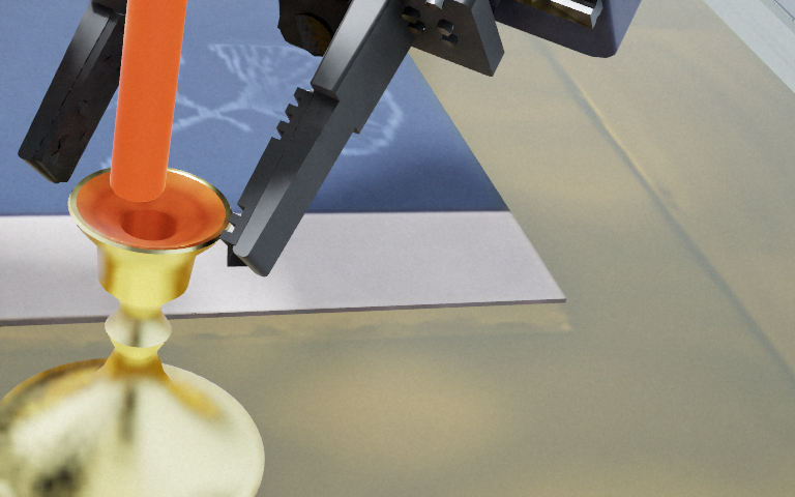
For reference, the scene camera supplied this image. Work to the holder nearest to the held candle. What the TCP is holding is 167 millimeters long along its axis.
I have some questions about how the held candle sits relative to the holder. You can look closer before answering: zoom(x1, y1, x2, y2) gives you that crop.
zoom(0, 0, 330, 330)
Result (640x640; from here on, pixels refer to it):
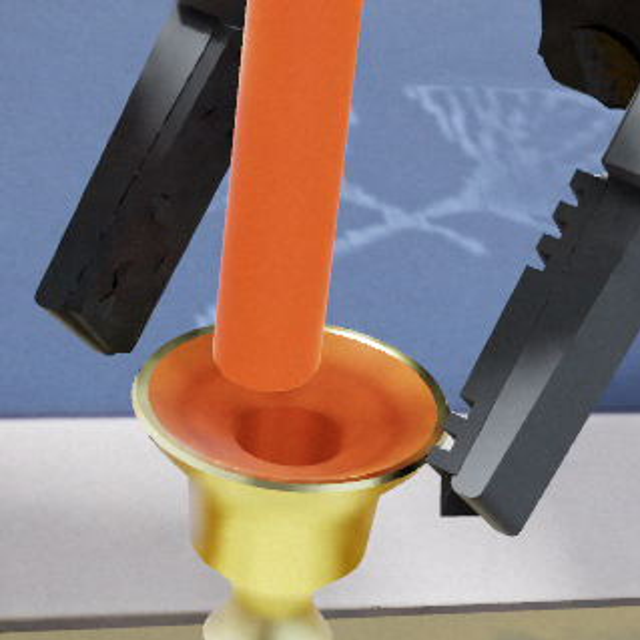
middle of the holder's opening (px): [293, 398]
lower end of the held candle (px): [265, 363]
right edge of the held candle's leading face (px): [319, 369]
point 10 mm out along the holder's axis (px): [301, 321]
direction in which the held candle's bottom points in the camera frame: [-0.18, 0.79, 0.58]
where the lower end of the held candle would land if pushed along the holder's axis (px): [260, 411]
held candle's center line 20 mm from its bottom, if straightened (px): [281, 202]

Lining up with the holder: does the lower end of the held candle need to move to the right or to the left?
right

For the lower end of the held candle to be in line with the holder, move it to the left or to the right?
right

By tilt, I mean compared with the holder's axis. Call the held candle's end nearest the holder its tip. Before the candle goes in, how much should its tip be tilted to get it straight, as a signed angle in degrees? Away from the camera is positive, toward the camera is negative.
-3°

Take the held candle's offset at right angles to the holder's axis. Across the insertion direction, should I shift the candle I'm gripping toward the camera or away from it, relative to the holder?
I should shift it away from the camera.

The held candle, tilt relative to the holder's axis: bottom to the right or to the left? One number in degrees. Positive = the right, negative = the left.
0
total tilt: 3°
